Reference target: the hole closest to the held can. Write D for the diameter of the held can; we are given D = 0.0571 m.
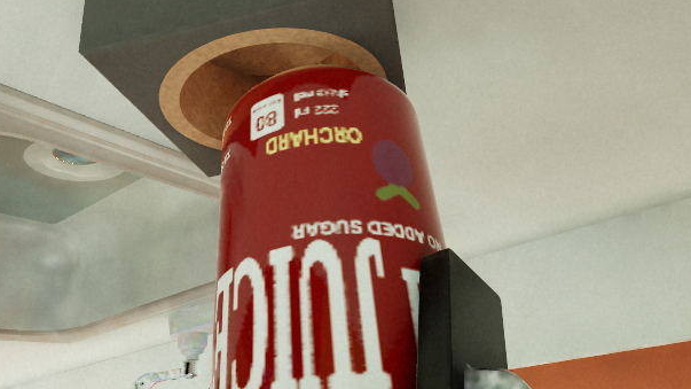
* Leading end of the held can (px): (319, 119)
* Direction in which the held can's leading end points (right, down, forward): [-0.06, -0.81, 0.59]

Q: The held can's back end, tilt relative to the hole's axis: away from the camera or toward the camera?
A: Toward

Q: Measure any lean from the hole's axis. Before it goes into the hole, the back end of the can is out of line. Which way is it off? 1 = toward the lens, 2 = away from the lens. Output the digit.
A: 1
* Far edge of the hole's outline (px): (283, 146)
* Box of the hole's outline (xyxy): [179, 43, 368, 146]
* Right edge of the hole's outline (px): (368, 92)

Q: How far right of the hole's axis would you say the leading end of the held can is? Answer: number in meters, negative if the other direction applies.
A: 0.0128

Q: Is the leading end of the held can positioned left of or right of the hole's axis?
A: Right
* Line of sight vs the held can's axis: 52 degrees
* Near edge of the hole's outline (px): (265, 43)
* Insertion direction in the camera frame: [-0.11, -0.88, 0.47]

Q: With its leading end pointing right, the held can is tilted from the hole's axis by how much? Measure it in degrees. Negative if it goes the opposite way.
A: 2

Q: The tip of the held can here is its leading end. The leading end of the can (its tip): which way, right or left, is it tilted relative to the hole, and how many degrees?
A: Right, 2°
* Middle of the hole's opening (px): (275, 102)
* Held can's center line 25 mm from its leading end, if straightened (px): (329, 195)
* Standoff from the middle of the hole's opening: 0.0080 m
